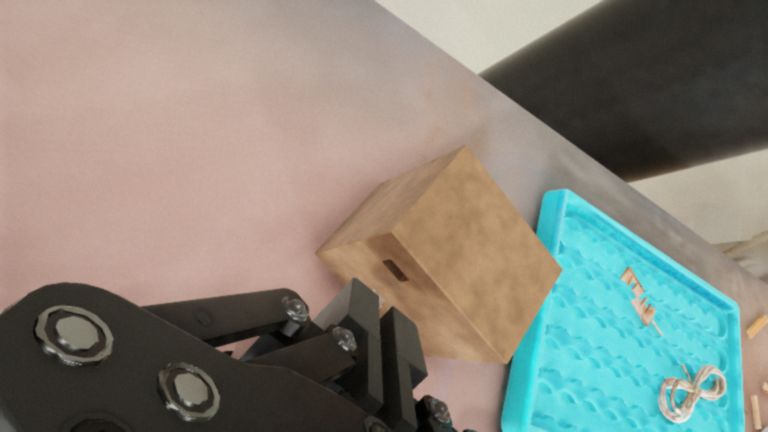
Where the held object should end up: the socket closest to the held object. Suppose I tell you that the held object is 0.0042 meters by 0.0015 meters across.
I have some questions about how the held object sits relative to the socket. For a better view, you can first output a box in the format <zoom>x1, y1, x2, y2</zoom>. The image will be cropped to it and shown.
<zoom>340, 220, 440, 320</zoom>
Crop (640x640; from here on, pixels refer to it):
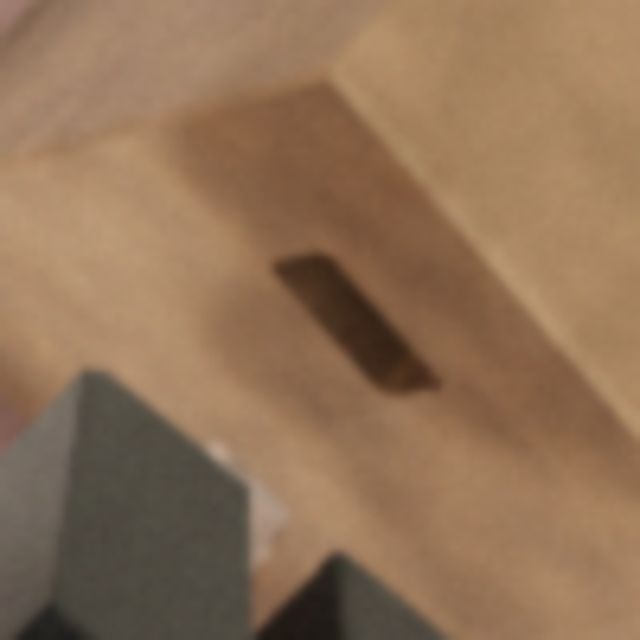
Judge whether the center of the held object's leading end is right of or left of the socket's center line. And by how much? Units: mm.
0 mm
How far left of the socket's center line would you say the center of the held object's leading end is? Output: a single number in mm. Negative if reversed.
0
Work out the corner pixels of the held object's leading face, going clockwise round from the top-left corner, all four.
(197, 440), (219, 438), (296, 511), (273, 513)
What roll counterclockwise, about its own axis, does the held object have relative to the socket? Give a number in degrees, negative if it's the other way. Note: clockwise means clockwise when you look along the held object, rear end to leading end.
-2
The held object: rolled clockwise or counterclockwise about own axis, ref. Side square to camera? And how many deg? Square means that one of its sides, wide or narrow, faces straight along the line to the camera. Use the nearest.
25° clockwise
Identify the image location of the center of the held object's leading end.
(247, 476)
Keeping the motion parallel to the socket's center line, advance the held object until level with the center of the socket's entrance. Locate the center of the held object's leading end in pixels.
(364, 331)
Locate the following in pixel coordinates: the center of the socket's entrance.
(355, 325)
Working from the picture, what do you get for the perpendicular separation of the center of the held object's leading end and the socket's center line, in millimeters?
0
